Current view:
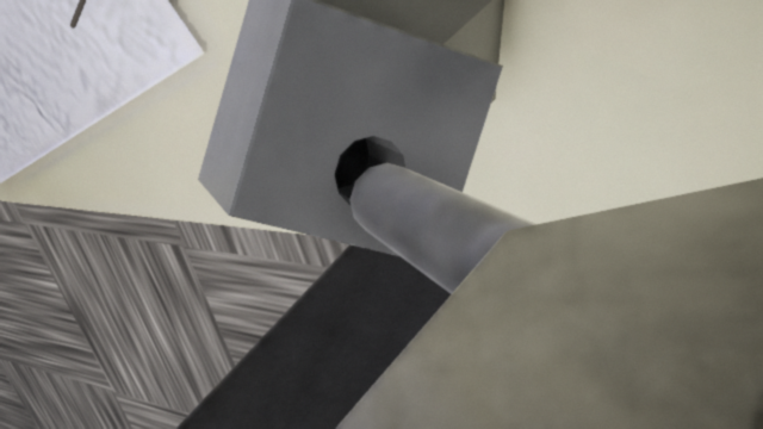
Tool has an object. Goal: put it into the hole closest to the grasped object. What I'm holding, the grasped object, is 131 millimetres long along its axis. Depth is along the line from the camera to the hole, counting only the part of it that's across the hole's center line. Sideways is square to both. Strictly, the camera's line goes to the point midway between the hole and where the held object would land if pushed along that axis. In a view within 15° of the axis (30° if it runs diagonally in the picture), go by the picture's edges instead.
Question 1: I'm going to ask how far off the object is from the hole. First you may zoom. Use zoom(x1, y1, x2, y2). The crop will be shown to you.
zoom(210, 0, 560, 350)
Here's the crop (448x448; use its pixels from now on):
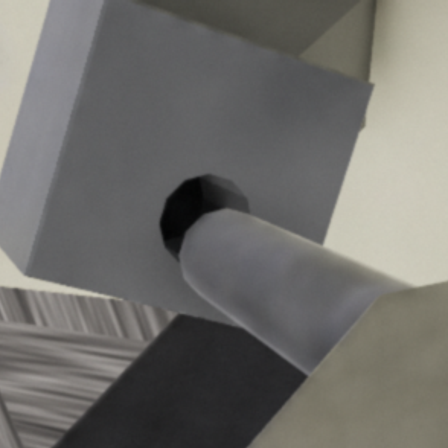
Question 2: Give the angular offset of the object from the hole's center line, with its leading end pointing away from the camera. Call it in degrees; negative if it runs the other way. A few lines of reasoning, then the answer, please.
If it were straight, the object would be seen about 24° from end-on
It's seen about 19° from end-on
Its rear end leans 24 - 19 = 5° toward the camera, so its leading end points away from the camera
Final answer: 5
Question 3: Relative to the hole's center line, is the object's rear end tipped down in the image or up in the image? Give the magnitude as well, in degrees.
0°
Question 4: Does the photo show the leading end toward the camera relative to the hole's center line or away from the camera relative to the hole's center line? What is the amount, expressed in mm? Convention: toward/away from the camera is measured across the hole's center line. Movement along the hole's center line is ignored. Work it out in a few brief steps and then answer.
Leading end at [221, 253], hole at [206, 222]
Gap along the axis ≈ 21.8 mm
Pushed straight in, it lands at [165, 220]
Its miss has a component of 36.2 px toward the camera
Scale that way ≈ 6.8 px/mm
Offset = 36.2 / 6.8 = 5.3 mm
Final answer: 5.3 mm toward
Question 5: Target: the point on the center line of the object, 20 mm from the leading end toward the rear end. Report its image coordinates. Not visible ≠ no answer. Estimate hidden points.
[276, 284]
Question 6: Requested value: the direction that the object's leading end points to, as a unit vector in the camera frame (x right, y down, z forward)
[-0.28, -0.18, 0.94]
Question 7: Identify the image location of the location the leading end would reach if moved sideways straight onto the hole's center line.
[266, 254]
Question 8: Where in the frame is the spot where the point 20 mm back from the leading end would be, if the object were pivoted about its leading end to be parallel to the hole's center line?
[287, 292]
